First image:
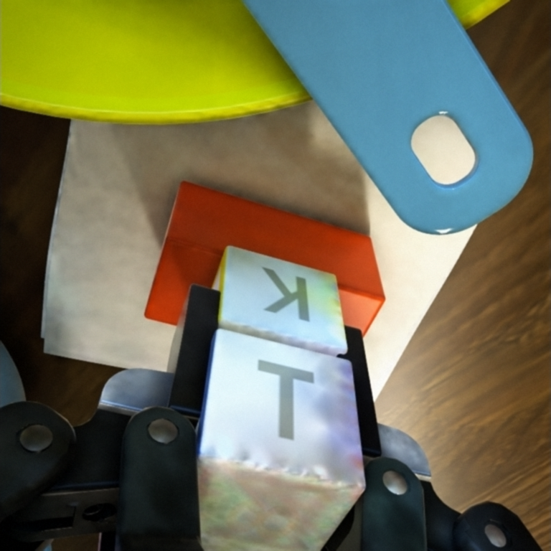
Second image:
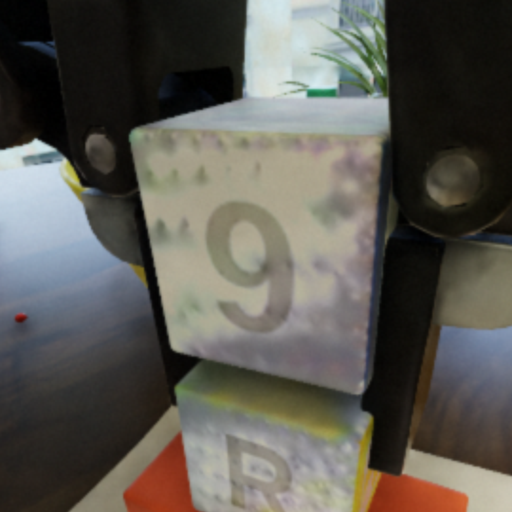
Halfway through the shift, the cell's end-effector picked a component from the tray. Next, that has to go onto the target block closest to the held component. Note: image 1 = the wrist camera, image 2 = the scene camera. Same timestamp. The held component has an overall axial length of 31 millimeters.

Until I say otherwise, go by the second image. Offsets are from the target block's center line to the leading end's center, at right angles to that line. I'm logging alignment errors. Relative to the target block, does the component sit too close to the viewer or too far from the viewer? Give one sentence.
It sits too far from the viewer.
